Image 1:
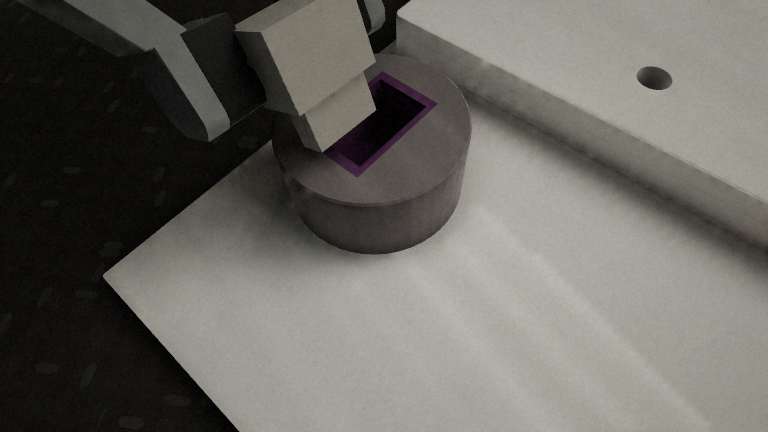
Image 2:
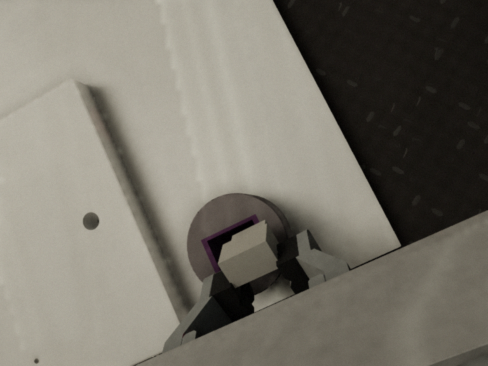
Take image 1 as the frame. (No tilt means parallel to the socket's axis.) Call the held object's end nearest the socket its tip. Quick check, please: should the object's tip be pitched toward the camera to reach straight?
No
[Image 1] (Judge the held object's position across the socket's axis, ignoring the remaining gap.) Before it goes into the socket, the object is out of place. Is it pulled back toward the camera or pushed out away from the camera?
Pulled back
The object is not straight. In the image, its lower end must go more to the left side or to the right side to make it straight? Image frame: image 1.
left
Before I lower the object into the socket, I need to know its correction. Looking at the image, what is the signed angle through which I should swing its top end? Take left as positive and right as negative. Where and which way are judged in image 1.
-12°
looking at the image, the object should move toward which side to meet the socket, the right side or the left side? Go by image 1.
the right side
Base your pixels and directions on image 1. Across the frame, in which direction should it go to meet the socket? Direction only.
right
